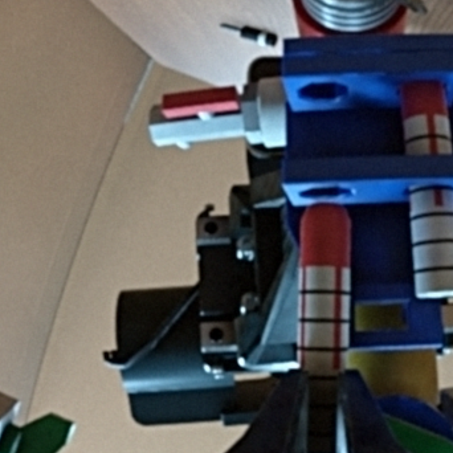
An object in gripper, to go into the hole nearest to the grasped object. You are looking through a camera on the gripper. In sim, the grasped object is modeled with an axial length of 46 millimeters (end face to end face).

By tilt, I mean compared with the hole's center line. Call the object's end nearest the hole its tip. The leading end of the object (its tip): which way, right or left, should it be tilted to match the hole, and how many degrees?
Left, 3.5°

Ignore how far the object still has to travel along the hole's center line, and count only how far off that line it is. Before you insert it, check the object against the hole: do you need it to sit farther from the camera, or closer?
Farther

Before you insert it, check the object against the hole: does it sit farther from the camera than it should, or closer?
Closer
